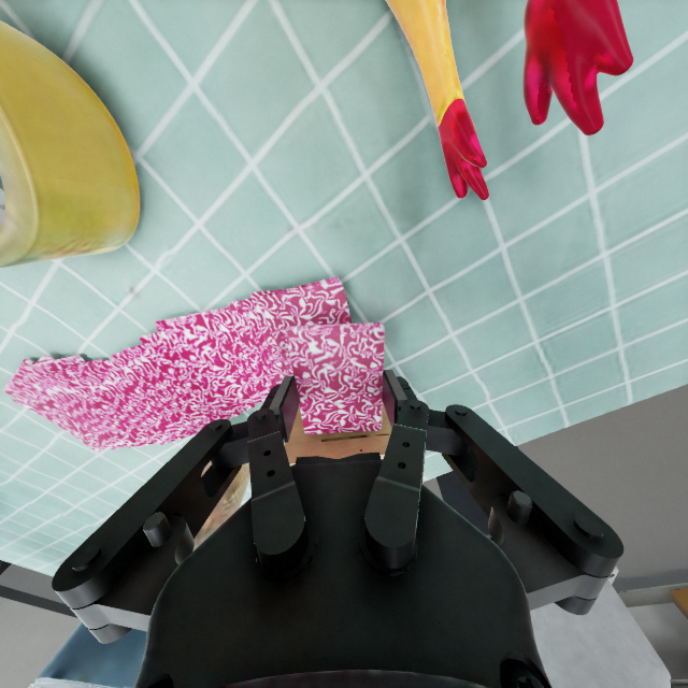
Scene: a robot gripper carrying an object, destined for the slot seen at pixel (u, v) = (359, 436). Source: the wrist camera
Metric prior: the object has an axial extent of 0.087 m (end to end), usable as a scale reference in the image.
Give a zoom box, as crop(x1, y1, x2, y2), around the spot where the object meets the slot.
crop(250, 270, 450, 470)
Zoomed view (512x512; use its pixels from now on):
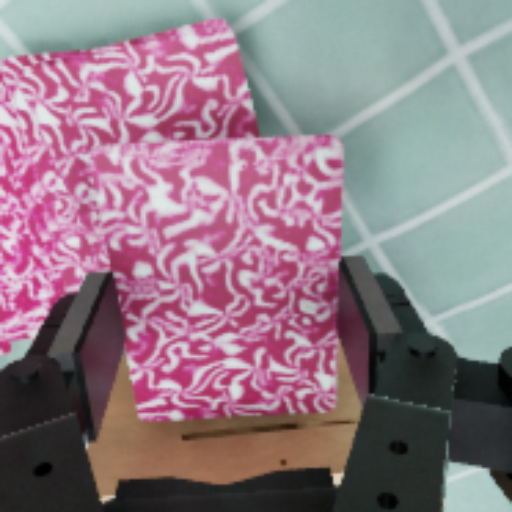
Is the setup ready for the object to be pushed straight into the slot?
Not yet. Swing the object's back end 4° left, pivoting on its leading end. Shift the object 11 mm right and 4 mm towards the camera. Then slide it straight in.
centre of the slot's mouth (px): (279, 427)
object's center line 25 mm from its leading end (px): (232, 351)
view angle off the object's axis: 41°
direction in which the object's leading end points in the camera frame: [0.06, 0.88, 0.47]
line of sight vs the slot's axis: 39°
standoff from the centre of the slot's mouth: 3 mm
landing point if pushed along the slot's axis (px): (238, 423)
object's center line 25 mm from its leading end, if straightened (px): (225, 352)
